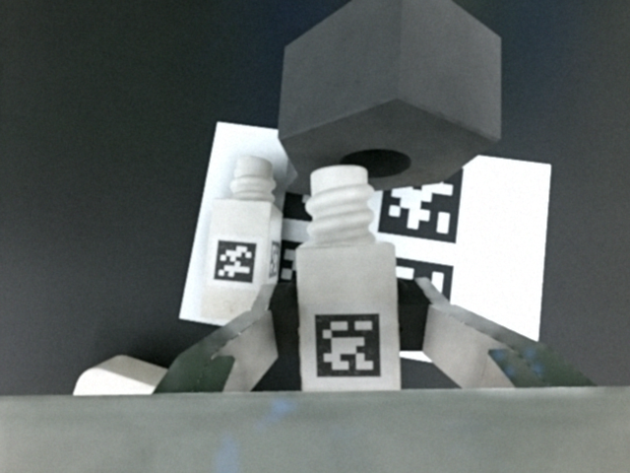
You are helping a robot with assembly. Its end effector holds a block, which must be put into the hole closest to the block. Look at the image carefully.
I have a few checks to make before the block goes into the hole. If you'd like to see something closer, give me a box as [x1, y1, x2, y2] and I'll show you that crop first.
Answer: [170, 103, 540, 473]
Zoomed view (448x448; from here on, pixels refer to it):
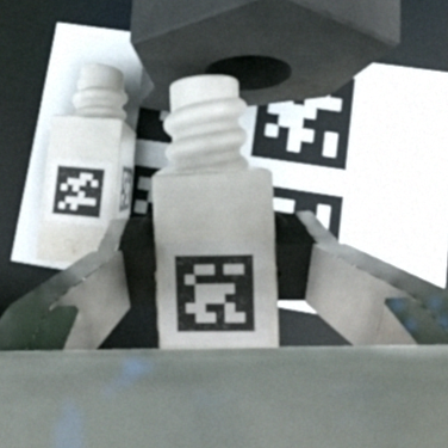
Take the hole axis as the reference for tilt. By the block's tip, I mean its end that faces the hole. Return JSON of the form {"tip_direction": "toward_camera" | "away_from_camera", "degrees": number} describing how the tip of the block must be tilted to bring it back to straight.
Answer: {"tip_direction": "away_from_camera", "degrees": 7}
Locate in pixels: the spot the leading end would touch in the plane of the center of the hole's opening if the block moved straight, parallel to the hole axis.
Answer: (204, 71)
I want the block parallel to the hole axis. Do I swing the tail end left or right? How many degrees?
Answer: 6° left
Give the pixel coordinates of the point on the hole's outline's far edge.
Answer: (241, 90)
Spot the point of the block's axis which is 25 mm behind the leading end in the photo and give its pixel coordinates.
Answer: (207, 167)
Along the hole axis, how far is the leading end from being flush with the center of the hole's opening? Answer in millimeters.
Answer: 4.0 mm
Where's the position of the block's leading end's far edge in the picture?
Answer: (204, 91)
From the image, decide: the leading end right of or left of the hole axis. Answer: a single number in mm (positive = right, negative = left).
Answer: -12.4
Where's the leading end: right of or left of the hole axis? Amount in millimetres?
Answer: 12.4 mm left
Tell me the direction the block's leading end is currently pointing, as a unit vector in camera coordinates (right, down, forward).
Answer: [-0.05, -1.00, -0.03]
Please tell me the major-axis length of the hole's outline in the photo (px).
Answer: 90
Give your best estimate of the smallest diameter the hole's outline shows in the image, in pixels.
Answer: 35
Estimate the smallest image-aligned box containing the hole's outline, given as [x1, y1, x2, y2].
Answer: [202, 55, 292, 90]
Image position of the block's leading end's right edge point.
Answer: (237, 81)
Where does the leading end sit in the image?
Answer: (203, 84)
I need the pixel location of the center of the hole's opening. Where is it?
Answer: (245, 75)
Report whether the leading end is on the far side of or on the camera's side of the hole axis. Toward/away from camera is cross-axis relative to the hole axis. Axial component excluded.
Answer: Camera's side
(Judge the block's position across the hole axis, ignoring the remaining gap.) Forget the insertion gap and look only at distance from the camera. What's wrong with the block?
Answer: Too close to the camera.
